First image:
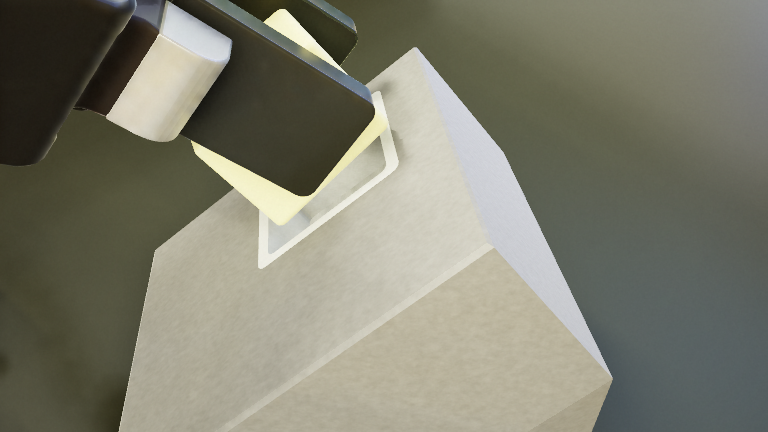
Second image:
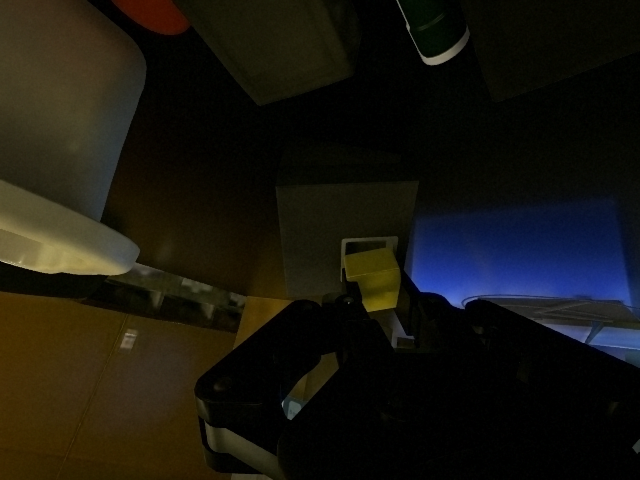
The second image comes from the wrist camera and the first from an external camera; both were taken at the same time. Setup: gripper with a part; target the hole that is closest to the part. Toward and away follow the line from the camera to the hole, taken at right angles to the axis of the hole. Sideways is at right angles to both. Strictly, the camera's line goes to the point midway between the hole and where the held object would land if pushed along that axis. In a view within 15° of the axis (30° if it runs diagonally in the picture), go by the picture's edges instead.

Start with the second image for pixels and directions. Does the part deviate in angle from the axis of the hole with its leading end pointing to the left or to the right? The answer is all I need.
right
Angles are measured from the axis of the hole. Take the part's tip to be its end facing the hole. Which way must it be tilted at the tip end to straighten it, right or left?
left
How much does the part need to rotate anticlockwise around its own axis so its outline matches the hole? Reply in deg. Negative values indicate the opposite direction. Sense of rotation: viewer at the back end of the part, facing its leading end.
-12
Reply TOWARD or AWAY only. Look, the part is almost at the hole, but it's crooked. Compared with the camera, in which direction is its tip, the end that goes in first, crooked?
AWAY
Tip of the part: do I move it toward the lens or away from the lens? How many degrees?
Toward the lens, 2°
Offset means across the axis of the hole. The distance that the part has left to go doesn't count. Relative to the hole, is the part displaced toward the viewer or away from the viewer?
Away from the viewer
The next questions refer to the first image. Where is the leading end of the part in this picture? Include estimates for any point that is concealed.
(318, 149)
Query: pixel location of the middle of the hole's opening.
(322, 174)
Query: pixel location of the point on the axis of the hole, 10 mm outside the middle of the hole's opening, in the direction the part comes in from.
(288, 140)
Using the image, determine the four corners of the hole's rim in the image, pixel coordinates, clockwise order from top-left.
(268, 180), (371, 100), (387, 167), (268, 257)
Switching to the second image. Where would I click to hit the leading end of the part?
(369, 268)
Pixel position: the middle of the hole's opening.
(368, 260)
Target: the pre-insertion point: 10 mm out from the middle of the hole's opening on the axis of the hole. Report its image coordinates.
(371, 270)
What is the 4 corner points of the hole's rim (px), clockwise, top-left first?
(345, 242), (394, 239), (388, 277), (344, 279)
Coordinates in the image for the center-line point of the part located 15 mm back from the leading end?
(374, 284)
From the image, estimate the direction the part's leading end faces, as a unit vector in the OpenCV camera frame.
[-0.01, -0.51, 0.86]
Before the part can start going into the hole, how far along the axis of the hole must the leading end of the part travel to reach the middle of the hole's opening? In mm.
4.5 mm
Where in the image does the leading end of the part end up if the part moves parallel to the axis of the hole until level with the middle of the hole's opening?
(368, 264)
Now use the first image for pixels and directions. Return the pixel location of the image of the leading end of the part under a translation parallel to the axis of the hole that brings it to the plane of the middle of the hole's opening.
(333, 165)
